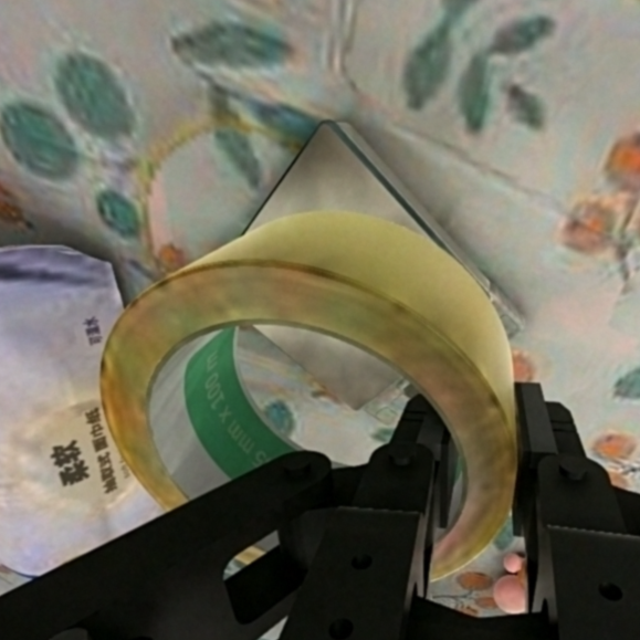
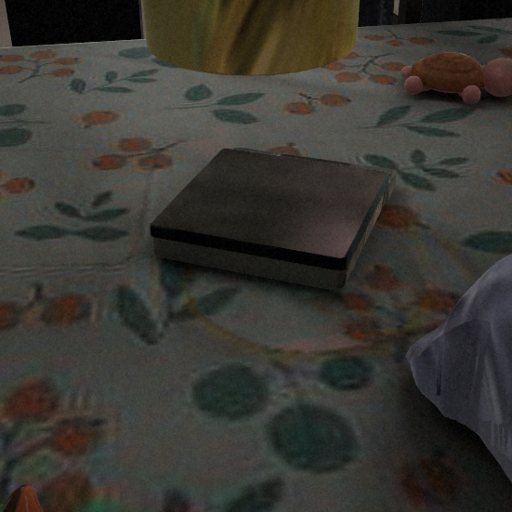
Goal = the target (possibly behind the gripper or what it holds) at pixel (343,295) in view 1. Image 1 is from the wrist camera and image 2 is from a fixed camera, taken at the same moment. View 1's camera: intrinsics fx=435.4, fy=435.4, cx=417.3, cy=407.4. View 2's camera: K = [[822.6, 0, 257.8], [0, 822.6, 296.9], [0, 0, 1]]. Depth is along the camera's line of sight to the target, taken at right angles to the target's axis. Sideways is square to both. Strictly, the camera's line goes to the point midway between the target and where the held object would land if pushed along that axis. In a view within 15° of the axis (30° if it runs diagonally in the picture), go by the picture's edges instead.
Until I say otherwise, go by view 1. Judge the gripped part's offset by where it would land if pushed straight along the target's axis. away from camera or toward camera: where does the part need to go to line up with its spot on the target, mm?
away from camera, 15.0 mm
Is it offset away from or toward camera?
Toward
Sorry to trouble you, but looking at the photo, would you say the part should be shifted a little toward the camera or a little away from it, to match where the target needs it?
away
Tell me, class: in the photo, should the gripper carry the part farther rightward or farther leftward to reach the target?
It should carry it farther leftward.
